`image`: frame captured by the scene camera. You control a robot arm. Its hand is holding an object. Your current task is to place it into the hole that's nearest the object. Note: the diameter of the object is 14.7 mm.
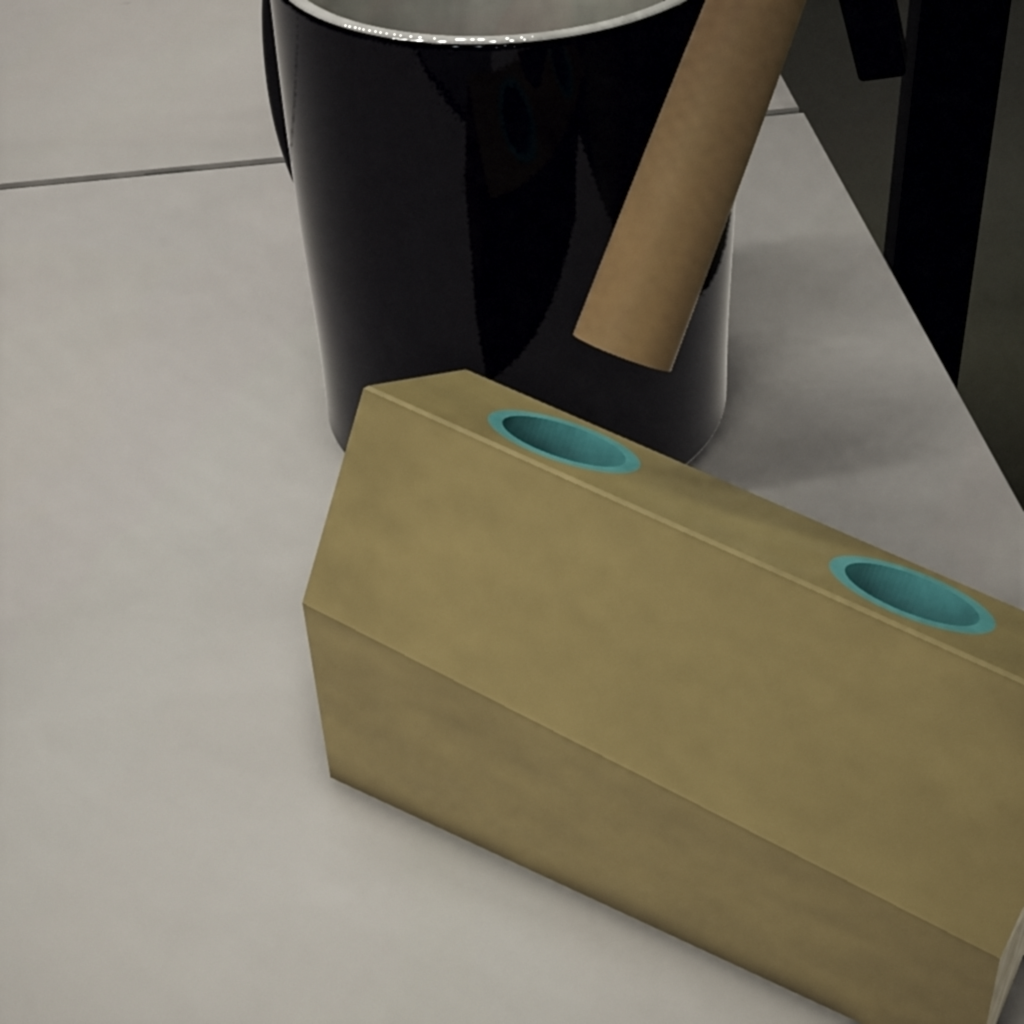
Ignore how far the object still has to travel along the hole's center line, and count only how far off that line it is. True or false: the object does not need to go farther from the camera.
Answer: False

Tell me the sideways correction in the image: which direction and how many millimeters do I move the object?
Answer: Left, 4 mm

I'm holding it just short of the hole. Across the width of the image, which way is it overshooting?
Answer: To the right.

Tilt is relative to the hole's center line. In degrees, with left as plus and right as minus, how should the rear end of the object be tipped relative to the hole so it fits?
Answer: +3°

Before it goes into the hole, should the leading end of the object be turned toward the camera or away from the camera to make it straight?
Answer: away

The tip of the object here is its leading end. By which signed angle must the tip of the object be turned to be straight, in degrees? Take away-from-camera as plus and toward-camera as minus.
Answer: +6°

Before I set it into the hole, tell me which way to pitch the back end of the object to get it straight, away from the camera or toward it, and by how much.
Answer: Toward the camera by 6°
